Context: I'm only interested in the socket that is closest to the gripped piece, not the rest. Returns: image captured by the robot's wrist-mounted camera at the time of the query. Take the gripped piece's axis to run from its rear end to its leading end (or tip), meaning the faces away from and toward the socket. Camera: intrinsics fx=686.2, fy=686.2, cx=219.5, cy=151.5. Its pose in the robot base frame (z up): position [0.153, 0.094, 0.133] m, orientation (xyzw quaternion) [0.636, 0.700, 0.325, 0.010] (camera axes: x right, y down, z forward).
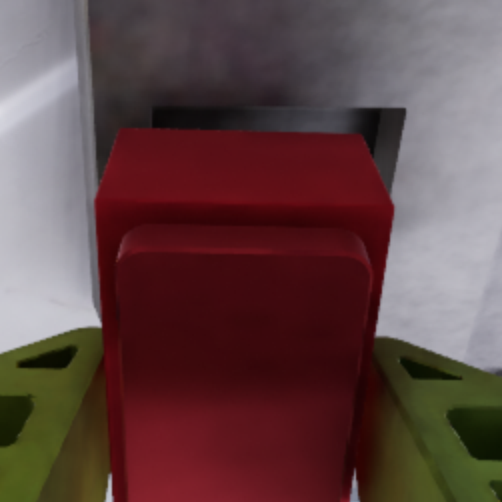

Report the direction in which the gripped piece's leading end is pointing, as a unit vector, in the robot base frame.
[0.01, 0.41, -0.91]
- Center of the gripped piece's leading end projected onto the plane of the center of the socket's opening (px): (227, 285)
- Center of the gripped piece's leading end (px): (232, 325)
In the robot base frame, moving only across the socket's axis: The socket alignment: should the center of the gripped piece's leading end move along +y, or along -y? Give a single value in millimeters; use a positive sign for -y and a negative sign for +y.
-5.9
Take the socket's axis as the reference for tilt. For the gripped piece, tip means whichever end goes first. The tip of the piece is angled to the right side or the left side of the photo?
It is angled to the right side.
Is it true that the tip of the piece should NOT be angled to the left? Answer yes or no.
no
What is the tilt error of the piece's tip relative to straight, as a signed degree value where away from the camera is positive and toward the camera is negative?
+5°
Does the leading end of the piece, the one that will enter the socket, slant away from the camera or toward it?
away
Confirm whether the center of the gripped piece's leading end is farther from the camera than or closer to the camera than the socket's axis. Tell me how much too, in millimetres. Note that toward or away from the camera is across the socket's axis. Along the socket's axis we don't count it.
3.2 mm closer
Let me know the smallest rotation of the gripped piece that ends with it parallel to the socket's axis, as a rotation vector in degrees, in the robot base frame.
[-5, 3, 1]
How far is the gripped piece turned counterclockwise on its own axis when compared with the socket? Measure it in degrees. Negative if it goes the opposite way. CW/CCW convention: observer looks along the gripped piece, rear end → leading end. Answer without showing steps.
1
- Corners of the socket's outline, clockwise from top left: (150, 105), (407, 107), (345, 432), (153, 438)
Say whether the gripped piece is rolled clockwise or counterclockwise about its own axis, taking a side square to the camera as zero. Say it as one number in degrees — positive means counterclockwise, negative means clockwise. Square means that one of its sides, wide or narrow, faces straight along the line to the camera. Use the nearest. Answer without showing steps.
-3
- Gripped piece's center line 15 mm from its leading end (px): (234, 401)
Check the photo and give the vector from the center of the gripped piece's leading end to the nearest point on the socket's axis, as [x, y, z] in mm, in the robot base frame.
[1.2, 5.9, 2.0]
